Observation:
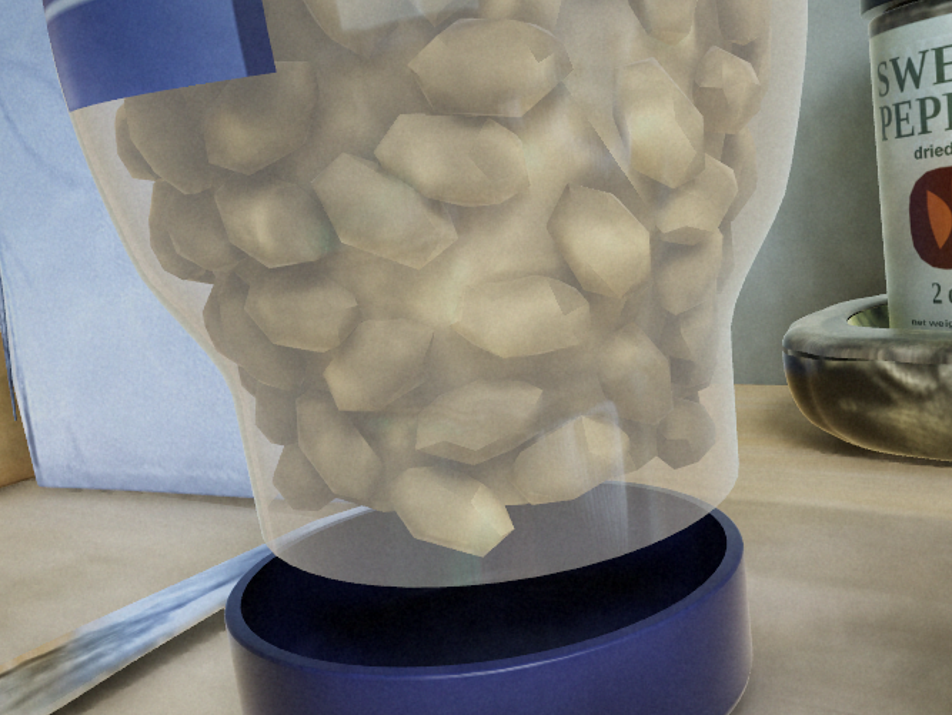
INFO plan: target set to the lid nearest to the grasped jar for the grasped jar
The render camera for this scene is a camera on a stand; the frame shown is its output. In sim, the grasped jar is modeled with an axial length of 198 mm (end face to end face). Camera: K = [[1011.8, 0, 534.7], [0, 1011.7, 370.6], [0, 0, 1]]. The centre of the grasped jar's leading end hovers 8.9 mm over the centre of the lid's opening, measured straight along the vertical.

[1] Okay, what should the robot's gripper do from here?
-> Swing the grasped jar's upper end 2.8° farther from the camera, pivoting on its leading end. Move the grasped jar 0.0031 m left and 0.0013 m closer to the camera. Then push it straight in.
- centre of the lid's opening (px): (486, 554)
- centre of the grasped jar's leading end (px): (500, 483)
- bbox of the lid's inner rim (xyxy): [241, 481, 727, 666]
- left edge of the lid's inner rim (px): (244, 588)
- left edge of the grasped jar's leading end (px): (264, 517)
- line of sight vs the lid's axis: 70.2°
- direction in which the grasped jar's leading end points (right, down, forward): [0.12, 0.97, 0.22]
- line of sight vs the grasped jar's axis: 71.2°
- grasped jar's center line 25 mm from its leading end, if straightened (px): (476, 292)
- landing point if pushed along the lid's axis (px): (509, 547)
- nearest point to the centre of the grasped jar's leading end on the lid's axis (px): (477, 489)
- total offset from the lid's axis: 0.0033 m
